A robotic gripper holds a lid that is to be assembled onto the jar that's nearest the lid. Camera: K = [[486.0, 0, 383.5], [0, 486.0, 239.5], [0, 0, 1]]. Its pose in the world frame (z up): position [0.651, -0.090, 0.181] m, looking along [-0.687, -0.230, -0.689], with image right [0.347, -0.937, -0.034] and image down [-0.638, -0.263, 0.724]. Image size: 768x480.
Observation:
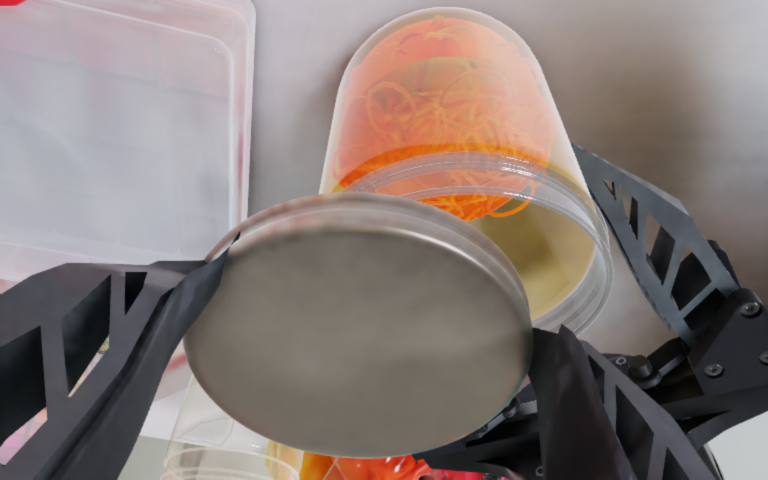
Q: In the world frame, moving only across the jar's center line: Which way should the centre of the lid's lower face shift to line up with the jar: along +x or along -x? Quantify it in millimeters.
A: +x, 6.7 mm
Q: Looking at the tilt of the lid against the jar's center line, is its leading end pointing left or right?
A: left
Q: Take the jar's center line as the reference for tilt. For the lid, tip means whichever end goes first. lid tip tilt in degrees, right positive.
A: -1.6
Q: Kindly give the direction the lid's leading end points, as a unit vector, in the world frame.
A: [-0.18, -0.05, -0.98]
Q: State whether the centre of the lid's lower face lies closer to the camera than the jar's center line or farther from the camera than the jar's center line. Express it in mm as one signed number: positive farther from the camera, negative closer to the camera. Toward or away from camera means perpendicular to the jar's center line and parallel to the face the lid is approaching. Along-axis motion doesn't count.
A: -3.0
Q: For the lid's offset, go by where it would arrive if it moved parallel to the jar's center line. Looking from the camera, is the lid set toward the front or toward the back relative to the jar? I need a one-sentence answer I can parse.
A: It is set toward the front.
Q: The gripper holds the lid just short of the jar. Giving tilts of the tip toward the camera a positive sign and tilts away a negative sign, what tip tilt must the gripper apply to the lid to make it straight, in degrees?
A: +10.7°
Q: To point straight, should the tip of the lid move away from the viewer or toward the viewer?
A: toward
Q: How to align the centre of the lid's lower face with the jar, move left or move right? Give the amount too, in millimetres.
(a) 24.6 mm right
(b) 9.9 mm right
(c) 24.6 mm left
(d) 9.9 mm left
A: a
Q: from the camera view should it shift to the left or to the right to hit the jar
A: to the right
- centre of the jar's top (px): [454, 303]
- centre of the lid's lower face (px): [360, 334]
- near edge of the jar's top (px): [467, 188]
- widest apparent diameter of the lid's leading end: 338 px
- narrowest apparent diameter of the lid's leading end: 240 px
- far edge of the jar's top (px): [446, 376]
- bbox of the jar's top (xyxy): [304, 188, 613, 376]
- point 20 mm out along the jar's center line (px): [460, 370]
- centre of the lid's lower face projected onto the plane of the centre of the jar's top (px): [363, 296]
